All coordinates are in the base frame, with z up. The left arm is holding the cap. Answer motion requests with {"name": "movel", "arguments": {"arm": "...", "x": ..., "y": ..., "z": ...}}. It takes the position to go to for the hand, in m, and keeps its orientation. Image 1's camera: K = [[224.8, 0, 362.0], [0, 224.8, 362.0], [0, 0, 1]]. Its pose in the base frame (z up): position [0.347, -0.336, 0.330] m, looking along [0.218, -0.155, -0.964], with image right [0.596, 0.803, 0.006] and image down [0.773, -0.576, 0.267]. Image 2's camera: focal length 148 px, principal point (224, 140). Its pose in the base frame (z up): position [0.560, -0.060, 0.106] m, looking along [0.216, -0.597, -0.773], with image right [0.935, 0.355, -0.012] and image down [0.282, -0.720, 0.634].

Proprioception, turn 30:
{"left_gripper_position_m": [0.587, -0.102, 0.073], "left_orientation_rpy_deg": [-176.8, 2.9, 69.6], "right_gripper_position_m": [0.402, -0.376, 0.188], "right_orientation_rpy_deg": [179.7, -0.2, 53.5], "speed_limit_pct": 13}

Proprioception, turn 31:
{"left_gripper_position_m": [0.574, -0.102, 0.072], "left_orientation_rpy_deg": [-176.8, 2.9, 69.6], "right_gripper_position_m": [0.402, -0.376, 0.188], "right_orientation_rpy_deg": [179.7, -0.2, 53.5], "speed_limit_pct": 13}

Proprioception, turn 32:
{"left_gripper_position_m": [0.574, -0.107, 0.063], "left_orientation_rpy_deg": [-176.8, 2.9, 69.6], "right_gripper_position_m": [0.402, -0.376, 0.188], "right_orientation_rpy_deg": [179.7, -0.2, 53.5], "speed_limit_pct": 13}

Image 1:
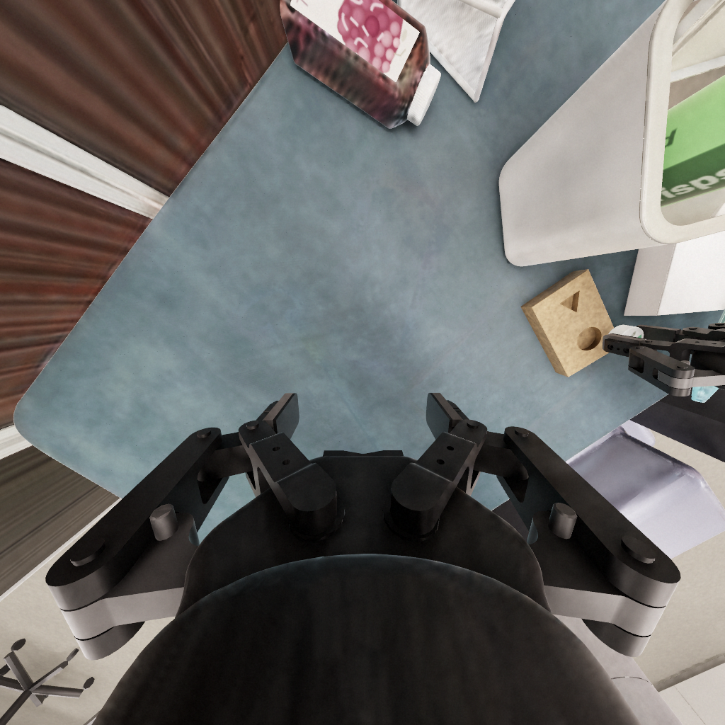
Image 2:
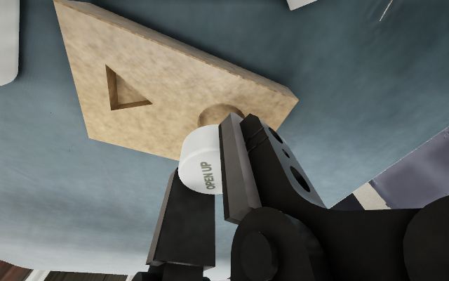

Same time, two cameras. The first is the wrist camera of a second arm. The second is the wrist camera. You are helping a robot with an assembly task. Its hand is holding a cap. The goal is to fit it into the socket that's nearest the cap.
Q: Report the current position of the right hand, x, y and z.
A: [0.402, -0.376, 0.188]
